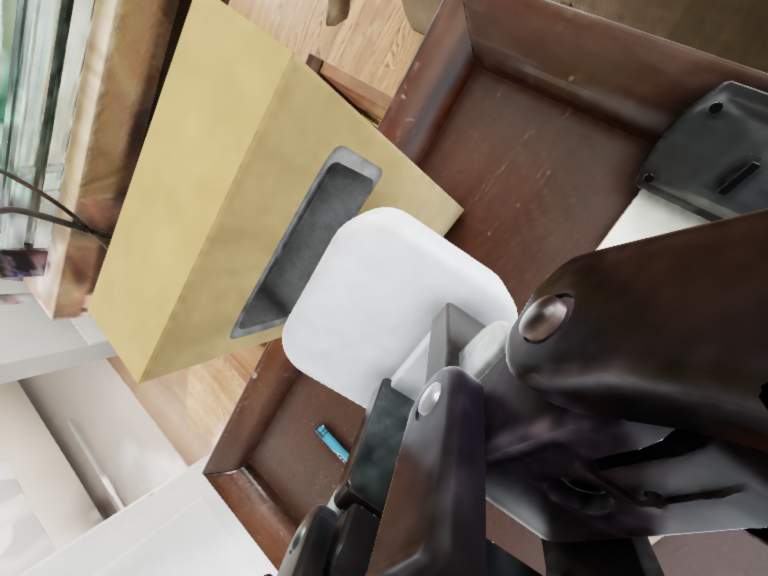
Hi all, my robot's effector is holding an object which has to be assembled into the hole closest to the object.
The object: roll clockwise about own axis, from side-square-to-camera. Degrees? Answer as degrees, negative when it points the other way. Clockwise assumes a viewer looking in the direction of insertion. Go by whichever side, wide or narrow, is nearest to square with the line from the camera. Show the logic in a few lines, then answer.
Across its leading end, its midline runs from (290, 322) to (352, 213)
Square to the camera, that would run from (278, 330) to (357, 216)
So it's rolled about 26° counterclockwise
Answer: -26

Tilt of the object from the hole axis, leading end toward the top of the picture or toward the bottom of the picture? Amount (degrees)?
11 deg down

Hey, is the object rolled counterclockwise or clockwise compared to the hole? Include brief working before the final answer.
Across its leading end, its midline runs from (290, 322) to (352, 213)
Matched to the hole, that would run from (288, 323) to (353, 213)
So it's rolled about 2° counterclockwise
Answer: counterclockwise

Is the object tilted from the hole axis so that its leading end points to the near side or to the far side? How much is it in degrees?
16 deg to the near side

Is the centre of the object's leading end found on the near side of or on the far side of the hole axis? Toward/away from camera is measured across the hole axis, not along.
near side

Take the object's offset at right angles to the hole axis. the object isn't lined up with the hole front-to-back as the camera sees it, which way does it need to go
back, away from the camera
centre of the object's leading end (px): (318, 272)
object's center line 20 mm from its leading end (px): (371, 307)
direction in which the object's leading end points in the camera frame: [-0.83, -0.56, -0.05]
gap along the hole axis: 9.9 mm
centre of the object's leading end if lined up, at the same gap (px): (323, 274)
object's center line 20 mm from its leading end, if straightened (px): (362, 314)
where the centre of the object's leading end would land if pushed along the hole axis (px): (298, 253)
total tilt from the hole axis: 20 deg
